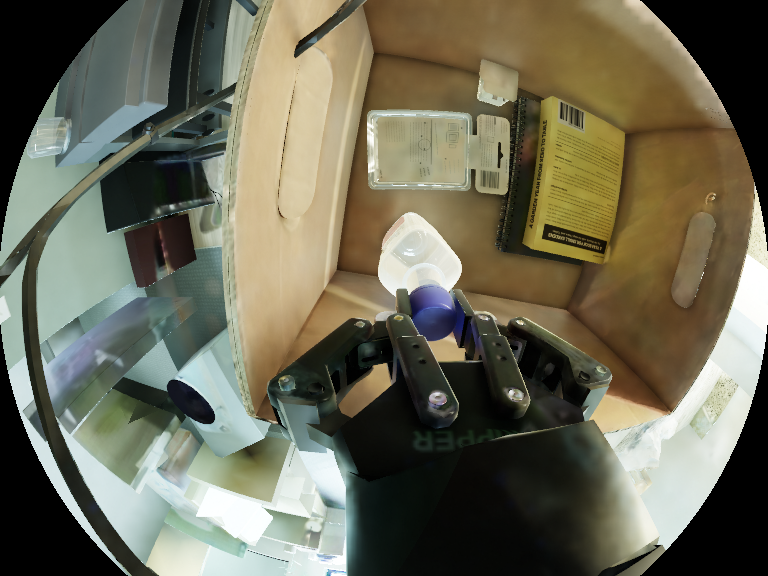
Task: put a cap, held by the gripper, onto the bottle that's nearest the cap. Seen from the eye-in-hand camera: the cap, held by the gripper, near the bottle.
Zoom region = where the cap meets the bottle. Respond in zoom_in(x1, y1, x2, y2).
zoom_in(370, 260, 470, 360)
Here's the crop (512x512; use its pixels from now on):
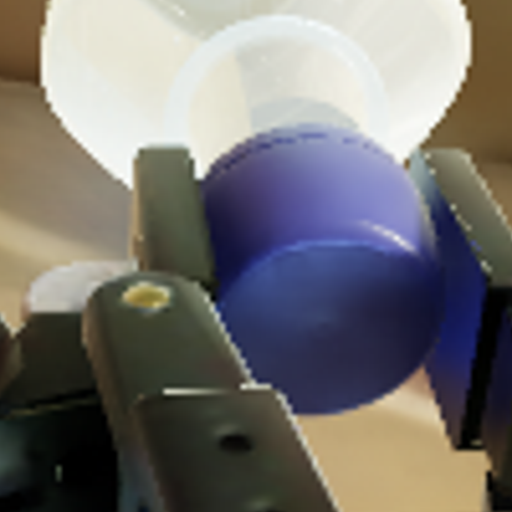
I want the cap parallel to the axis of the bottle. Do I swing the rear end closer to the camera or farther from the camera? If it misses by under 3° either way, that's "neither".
closer
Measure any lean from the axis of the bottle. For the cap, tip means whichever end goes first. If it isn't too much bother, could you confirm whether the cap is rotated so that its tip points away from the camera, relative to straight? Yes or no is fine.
No
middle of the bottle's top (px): (291, 178)
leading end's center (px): (300, 219)
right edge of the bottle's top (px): (375, 155)
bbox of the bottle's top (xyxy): [206, 98, 376, 253]
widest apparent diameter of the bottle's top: 173 px
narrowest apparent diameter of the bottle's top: 155 px
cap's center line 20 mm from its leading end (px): (321, 320)
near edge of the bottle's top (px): (270, 100)
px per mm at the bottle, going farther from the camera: 6.8
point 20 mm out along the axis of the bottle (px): (309, 246)
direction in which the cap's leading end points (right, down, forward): [0.02, -0.52, 0.85]
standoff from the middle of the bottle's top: 13.9 mm
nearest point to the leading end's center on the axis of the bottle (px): (303, 224)
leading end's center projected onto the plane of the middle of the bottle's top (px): (288, 174)
